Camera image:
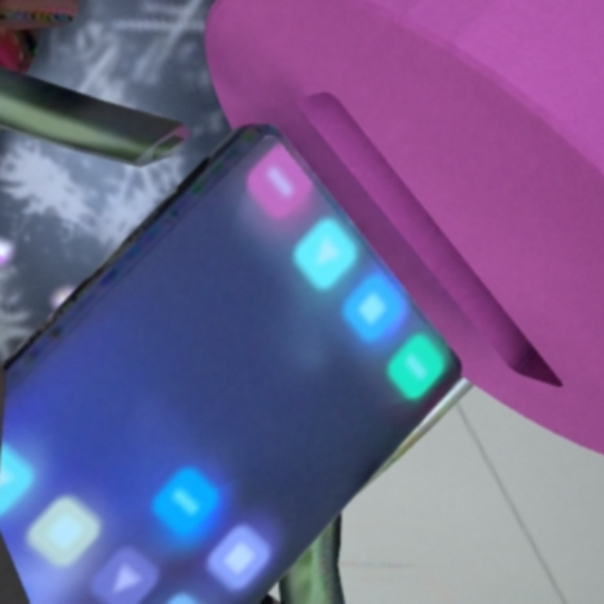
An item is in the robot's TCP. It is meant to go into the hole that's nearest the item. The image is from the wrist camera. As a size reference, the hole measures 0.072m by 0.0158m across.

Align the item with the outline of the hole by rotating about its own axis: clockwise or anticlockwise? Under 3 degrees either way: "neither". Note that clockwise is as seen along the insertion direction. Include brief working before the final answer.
Across its leading end, its midline runs from (261, 117) to (454, 361)
Matched to the hole, that would run from (254, 118) to (463, 364)
So it's rolled about 5° clockwise
So: Anticlockwise
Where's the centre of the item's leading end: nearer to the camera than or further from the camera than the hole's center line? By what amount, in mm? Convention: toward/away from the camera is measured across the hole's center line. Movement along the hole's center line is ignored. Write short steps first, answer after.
Leading end at (364, 248), hole at (432, 246)
Gap along the axis ≈ 7.2 mm
Pushed straight in, it lands at (390, 221)
Its miss has a component of 8.9 px further from the camera
Scale that way ≈ 1.87 px/mm
Offset = 8.9 / 1.87 = 4.8 mm
So: Further, 4.8 mm
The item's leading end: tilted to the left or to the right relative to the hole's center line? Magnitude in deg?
Left, 1 degree
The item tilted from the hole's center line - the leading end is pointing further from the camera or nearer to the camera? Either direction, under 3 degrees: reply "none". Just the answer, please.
none
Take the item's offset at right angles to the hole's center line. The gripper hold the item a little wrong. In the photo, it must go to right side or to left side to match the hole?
Right side
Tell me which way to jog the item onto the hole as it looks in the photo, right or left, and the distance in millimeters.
Right, 8.6 millimeters
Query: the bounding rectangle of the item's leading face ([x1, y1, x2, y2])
[248, 117, 470, 367]
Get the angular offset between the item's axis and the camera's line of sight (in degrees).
72 degrees
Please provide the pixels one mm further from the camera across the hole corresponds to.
1.9
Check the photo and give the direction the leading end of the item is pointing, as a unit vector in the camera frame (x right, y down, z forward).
[0.69, -0.71, 0.13]
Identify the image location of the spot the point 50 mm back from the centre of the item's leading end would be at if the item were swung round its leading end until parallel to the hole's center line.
(176, 440)
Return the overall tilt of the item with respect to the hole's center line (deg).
1 degree
